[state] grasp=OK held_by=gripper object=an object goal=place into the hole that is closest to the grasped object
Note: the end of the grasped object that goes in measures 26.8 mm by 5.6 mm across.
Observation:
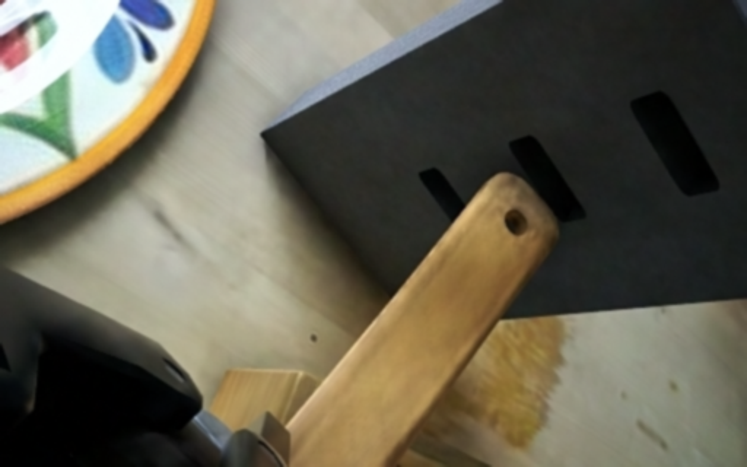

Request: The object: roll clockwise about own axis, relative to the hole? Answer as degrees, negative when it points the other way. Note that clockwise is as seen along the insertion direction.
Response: -15
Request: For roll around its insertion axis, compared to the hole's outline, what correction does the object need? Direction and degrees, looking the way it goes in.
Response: Clockwise 15°
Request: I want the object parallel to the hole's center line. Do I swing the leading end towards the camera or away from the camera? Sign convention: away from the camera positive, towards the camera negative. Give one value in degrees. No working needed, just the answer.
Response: -7
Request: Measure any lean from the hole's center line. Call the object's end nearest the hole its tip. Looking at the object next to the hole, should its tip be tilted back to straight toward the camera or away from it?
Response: Its tip should be tilted back toward the camera.
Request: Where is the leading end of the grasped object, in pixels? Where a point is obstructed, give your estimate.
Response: (531, 198)
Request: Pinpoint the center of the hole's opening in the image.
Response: (547, 180)
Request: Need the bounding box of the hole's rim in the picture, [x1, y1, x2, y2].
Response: [505, 133, 589, 223]
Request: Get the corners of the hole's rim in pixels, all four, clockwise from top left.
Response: (505, 143), (533, 133), (589, 217), (560, 223)
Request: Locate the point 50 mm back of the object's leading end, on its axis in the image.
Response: (450, 300)
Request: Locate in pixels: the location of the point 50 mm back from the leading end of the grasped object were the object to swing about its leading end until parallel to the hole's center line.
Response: (449, 315)
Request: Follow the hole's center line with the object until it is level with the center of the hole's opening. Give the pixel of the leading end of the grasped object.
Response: (545, 179)
